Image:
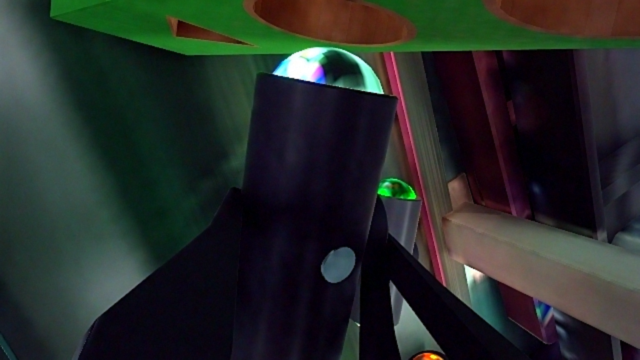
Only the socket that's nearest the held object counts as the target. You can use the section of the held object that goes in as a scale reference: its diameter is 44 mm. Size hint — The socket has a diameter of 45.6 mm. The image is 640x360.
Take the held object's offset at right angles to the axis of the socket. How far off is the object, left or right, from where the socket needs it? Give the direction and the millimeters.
2.5 mm right

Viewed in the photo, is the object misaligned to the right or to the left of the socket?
Right

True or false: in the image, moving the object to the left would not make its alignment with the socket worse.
True

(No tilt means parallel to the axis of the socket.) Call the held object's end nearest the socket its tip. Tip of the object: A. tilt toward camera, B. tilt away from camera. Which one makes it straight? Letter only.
B

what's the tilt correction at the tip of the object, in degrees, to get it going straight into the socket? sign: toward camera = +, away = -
-7°

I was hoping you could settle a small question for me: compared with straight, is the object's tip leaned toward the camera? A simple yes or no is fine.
Yes
